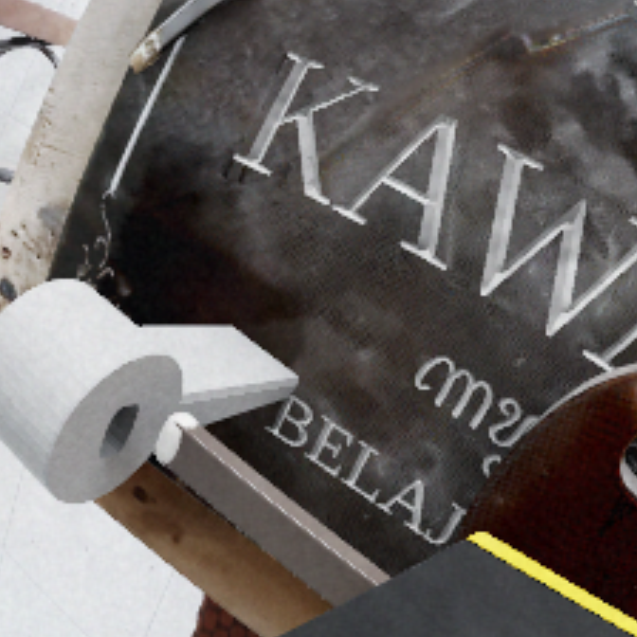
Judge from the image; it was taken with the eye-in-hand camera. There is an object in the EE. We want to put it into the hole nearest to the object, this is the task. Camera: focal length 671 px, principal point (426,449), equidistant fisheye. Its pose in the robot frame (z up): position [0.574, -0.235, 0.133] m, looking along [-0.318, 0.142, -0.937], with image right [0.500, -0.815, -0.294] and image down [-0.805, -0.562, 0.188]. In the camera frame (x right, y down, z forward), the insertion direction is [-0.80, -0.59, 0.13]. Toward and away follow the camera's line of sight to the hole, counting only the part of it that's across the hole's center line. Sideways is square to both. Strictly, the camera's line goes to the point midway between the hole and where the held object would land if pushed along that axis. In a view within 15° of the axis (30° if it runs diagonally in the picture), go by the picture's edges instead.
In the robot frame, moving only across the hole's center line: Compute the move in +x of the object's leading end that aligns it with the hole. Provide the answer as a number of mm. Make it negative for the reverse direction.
-6.0
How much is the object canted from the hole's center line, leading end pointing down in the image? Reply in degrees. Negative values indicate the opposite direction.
0
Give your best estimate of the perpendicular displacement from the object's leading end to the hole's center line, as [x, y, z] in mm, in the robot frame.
[-6.0, 0.2, 1.0]
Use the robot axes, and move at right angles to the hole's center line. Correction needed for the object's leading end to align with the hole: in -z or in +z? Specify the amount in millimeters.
+z, 1.0 mm
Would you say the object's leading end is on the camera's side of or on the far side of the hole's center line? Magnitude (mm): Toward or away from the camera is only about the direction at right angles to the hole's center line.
camera's side, 2.5 mm
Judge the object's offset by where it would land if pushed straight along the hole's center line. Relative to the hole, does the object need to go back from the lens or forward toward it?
Back from the lens, 2.5 mm.
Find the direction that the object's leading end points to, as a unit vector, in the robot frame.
[0.02, 1.00, -0.03]
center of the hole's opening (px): (118,431)
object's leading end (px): (167,432)
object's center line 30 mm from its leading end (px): (302,544)
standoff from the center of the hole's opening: 8.5 mm
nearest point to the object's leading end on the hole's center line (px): (150,461)
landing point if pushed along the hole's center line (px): (134,402)
